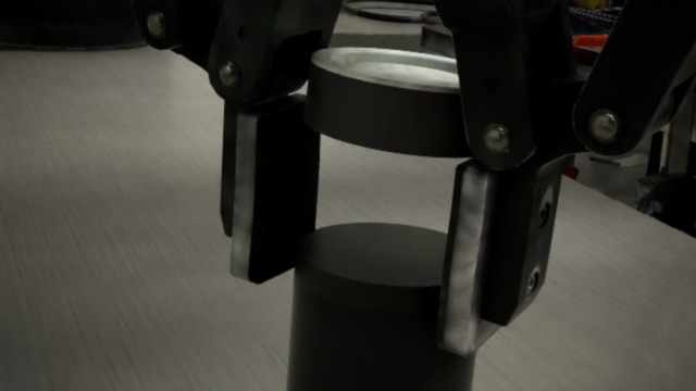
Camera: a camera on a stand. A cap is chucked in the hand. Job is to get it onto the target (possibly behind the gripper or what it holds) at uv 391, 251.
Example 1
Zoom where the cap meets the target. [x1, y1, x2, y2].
[270, 0, 600, 330]
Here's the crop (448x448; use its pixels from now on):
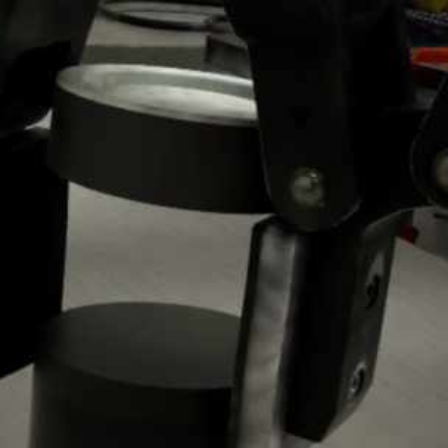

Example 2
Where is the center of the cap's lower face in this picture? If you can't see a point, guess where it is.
(182, 177)

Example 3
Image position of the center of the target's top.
(164, 341)

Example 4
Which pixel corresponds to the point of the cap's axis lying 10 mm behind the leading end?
(191, 110)

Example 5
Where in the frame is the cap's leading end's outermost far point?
(184, 150)

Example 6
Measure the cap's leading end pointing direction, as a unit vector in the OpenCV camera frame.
[-0.12, 0.95, 0.28]

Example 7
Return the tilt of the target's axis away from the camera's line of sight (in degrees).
71°

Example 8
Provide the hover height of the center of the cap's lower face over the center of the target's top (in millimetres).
27.2 mm

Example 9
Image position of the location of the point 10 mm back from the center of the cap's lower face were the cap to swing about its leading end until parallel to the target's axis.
(188, 109)

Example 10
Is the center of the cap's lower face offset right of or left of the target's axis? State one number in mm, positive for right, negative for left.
0.5

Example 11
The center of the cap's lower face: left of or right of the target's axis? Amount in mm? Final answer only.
right, 0.5 mm

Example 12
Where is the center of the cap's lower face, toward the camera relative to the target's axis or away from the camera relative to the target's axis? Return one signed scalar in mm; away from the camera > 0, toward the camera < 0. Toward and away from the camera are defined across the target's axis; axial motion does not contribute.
-4.5

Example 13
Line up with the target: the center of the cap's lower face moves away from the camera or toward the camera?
away

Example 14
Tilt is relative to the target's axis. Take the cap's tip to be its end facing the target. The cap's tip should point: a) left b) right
b

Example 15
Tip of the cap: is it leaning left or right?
Left.
